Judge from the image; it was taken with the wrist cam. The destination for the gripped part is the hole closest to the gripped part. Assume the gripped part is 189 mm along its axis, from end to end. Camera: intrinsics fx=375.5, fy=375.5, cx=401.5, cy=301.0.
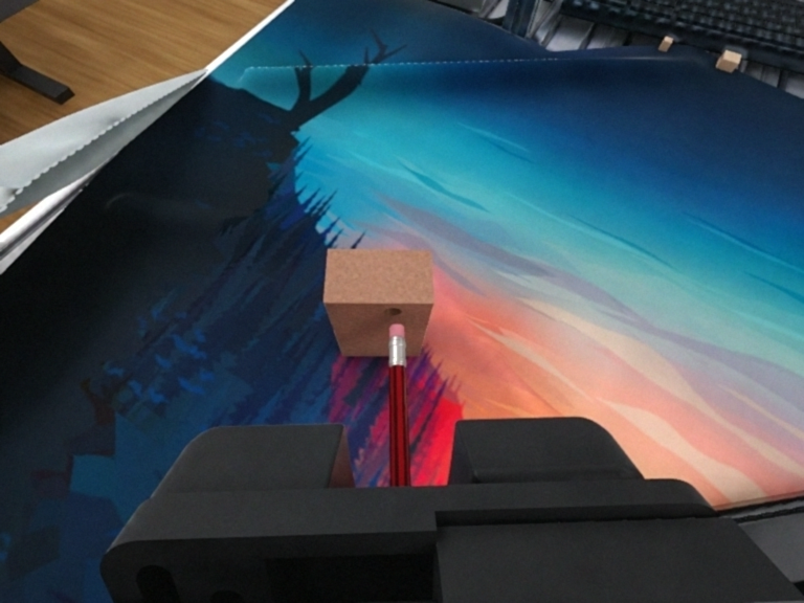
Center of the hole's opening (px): (392, 311)
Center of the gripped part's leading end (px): (396, 326)
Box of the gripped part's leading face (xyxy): [389, 323, 404, 329]
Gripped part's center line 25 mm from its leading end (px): (397, 373)
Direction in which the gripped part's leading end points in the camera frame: [-0.03, -0.85, 0.53]
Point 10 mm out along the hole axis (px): (392, 330)
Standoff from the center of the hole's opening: 7.9 mm
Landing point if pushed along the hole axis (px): (396, 312)
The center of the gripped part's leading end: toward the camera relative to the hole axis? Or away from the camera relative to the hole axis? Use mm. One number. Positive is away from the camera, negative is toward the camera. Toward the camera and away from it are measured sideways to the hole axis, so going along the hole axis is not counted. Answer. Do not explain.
0.7
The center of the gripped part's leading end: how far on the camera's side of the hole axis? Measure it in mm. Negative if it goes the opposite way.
-0.7
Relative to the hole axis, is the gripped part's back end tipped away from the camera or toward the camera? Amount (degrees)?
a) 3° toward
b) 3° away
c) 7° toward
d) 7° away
c
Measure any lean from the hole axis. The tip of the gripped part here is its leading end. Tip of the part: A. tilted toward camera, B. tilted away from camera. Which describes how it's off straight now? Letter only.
B
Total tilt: 7°
